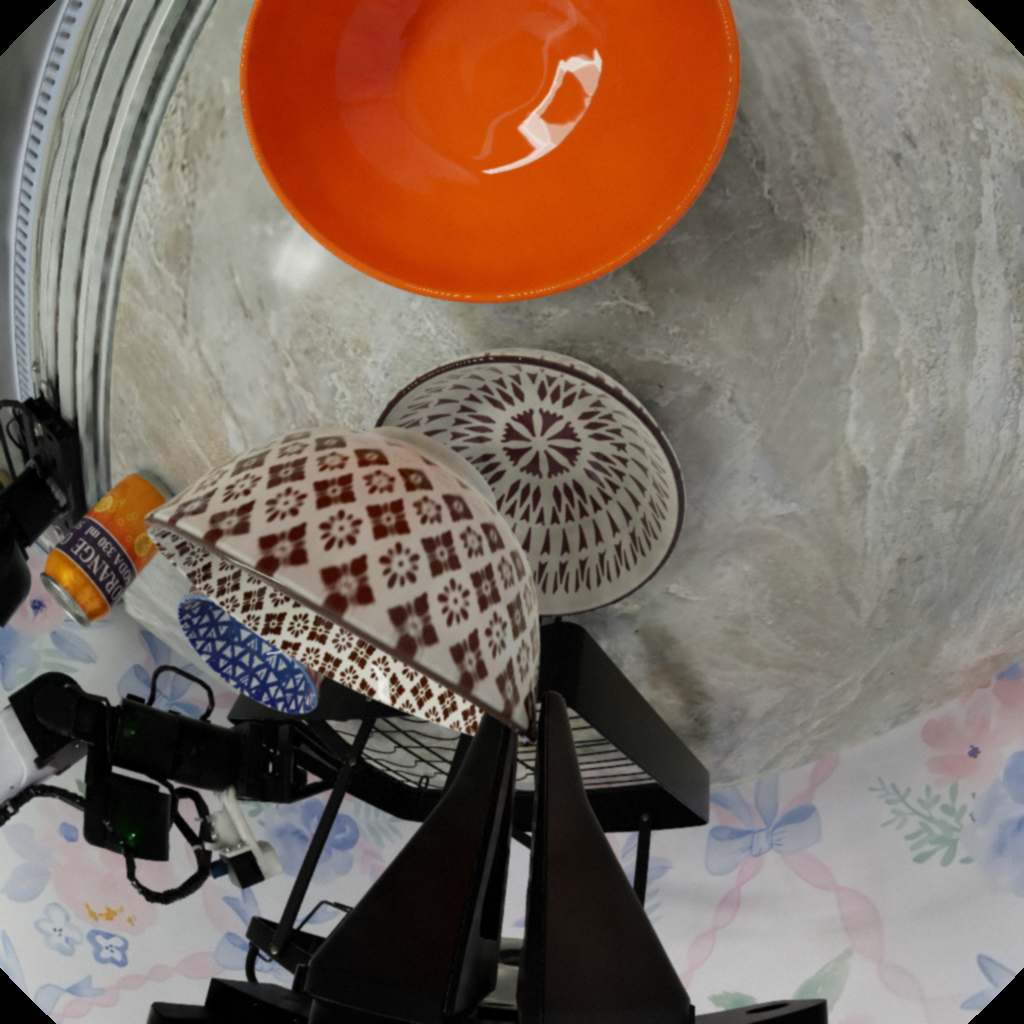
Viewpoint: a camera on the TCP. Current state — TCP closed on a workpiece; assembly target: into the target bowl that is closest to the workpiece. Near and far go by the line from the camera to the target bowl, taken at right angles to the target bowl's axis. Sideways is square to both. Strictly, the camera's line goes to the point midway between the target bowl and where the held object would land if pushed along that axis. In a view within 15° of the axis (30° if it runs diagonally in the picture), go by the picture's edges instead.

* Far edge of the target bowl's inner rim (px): x=470, y=597
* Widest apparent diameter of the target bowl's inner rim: 306 px
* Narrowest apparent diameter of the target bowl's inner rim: 239 px
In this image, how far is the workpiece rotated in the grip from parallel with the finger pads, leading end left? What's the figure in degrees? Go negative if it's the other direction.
-16
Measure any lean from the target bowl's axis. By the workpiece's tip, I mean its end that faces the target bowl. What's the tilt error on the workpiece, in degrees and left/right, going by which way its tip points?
3° right
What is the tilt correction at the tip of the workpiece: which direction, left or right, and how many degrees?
Left, 3°
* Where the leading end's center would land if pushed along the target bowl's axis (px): x=436, y=462
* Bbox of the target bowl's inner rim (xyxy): [373, 365, 674, 612]
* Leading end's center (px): x=423, y=484
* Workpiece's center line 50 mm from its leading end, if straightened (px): x=356, y=603
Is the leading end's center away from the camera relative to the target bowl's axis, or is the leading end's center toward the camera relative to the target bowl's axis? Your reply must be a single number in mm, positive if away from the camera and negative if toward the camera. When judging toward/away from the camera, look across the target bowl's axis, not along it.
-6
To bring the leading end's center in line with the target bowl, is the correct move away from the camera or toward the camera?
Away
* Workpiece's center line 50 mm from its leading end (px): x=346, y=621
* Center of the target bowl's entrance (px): x=516, y=512
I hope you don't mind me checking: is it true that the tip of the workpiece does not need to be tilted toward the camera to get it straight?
Yes
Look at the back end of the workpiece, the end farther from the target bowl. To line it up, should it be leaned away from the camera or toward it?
Toward it
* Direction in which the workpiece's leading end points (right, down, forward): [0.35, -0.78, 0.53]
